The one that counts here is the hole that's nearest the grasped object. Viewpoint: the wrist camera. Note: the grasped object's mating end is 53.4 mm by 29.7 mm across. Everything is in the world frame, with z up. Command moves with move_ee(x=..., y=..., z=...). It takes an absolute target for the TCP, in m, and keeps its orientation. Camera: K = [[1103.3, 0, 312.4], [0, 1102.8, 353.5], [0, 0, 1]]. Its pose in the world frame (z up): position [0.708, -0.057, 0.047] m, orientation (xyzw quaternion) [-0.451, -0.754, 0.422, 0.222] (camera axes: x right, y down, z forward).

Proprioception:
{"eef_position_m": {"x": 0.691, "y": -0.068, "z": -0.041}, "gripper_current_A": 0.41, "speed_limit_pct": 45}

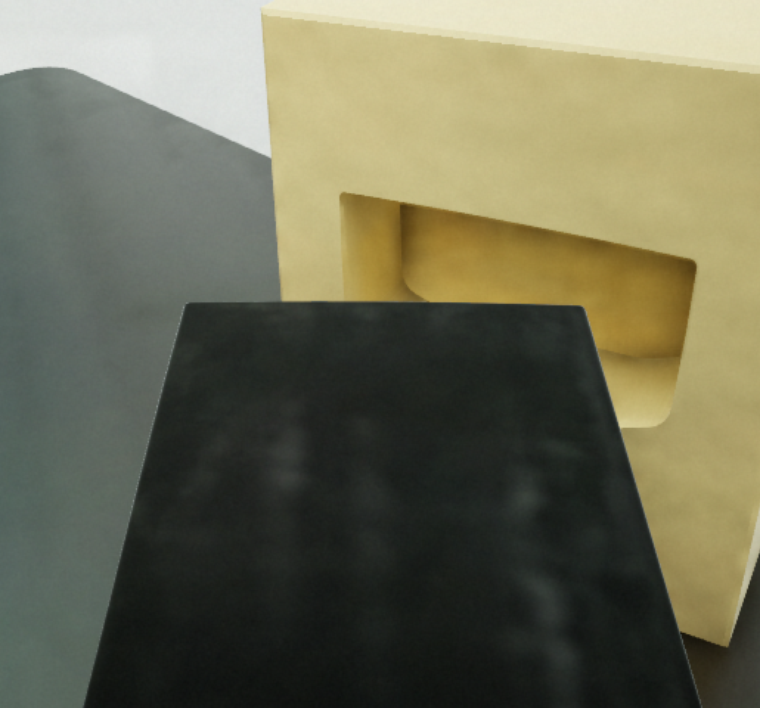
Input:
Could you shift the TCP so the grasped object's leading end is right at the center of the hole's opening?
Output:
move_ee(x=0.663, y=-0.061, z=-0.042)
